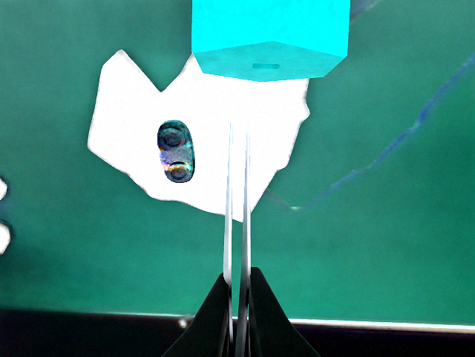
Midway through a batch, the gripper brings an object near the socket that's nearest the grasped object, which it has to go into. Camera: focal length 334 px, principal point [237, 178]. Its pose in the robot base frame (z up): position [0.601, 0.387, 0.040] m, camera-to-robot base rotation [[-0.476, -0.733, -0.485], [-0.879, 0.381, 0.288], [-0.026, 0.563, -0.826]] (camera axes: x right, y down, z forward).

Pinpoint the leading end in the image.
[239, 122]

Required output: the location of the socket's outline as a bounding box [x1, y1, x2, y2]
[251, 63, 280, 69]

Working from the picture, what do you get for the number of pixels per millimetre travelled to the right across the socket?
3.4

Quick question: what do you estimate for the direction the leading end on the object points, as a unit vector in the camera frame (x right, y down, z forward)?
[0.02, -1.00, -0.07]

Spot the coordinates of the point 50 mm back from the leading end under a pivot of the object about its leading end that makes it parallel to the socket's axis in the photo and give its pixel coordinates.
[234, 284]

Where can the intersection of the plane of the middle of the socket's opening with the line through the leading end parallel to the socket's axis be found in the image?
[241, 66]

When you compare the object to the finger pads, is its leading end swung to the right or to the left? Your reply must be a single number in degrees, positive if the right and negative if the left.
1

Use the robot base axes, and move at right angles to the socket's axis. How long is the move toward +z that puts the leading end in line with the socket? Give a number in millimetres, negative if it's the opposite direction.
1

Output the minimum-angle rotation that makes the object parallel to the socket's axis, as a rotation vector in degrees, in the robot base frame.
[0, 0, 0]

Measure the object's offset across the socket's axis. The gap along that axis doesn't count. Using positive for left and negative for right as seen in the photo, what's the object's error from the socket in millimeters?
+7 mm

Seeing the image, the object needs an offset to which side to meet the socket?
The right

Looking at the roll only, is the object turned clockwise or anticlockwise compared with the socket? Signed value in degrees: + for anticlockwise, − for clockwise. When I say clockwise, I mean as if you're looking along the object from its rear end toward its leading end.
-14

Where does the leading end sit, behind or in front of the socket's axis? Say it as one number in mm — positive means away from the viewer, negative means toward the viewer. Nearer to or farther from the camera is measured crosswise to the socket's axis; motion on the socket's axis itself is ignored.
0

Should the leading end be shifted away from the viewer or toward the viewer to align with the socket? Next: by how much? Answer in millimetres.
0 mm

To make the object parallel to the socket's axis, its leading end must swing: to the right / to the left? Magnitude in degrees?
0 deg

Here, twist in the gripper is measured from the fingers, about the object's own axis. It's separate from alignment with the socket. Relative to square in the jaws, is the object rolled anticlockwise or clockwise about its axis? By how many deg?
Clockwise, 14 deg
